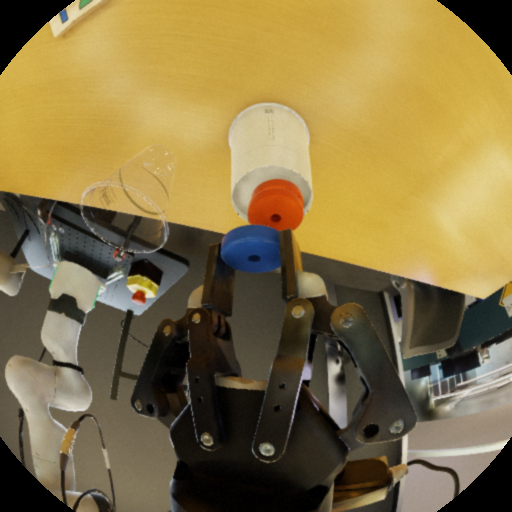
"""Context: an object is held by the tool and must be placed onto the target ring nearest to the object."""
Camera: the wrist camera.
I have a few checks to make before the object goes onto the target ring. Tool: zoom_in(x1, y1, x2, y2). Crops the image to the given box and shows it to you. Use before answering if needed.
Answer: zoom_in(160, 130, 350, 320)
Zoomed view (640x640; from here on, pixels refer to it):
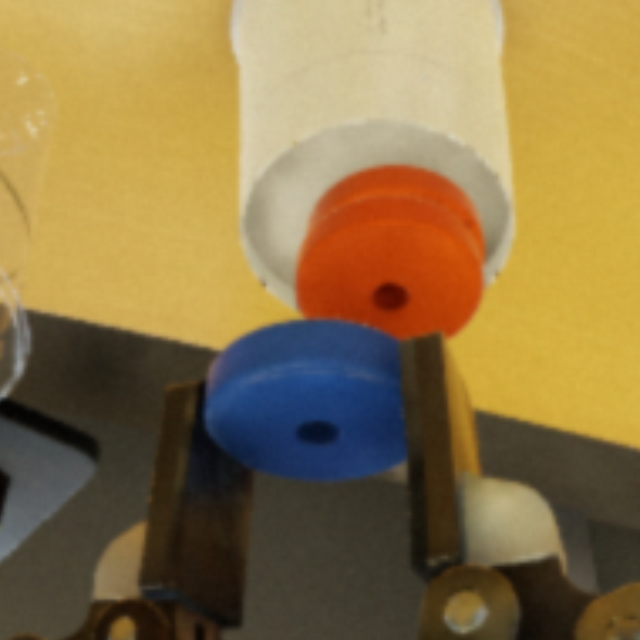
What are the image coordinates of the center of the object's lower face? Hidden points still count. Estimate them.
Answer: [319, 383]
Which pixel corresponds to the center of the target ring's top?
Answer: [389, 298]
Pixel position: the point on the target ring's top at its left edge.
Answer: [294, 299]
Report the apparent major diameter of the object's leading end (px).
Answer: 221 px
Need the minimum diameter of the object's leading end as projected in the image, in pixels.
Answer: 124 px
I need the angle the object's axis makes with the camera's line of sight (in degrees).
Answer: 56 deg
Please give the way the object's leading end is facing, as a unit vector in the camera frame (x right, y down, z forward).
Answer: [0.02, -0.86, 0.51]
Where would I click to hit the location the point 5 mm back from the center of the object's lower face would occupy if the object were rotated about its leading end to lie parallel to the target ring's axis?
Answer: [318, 406]
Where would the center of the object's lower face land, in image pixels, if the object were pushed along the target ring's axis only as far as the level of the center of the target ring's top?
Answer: [323, 280]
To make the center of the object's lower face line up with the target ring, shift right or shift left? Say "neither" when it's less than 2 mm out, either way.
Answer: Right
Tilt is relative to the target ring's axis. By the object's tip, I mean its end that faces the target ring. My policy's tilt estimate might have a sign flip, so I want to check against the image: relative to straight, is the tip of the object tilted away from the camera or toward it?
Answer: The tip is tilted toward the camera.
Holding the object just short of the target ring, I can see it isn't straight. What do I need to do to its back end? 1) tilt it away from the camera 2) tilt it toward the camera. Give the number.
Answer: 2
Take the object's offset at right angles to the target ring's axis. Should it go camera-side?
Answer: No.
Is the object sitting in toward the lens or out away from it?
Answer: in
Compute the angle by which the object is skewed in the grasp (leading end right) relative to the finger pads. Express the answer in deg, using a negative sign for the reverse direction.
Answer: 0
